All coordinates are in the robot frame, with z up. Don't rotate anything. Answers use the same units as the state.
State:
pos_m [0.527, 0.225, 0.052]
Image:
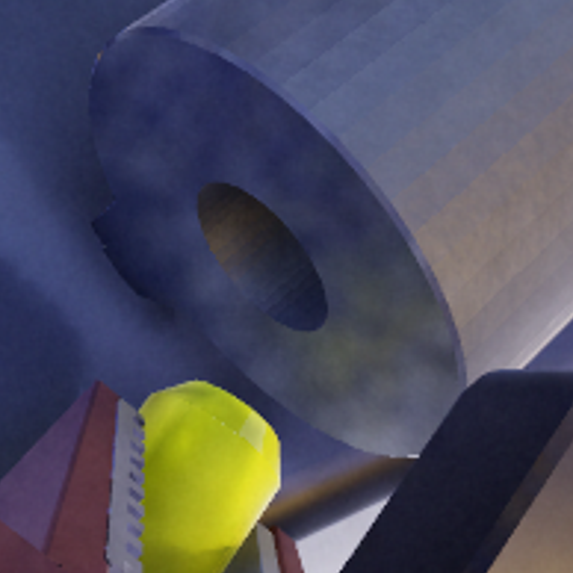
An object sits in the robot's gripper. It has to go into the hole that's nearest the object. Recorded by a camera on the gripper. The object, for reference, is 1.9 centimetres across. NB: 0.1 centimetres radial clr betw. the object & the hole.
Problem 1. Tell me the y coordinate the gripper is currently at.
0.225 m
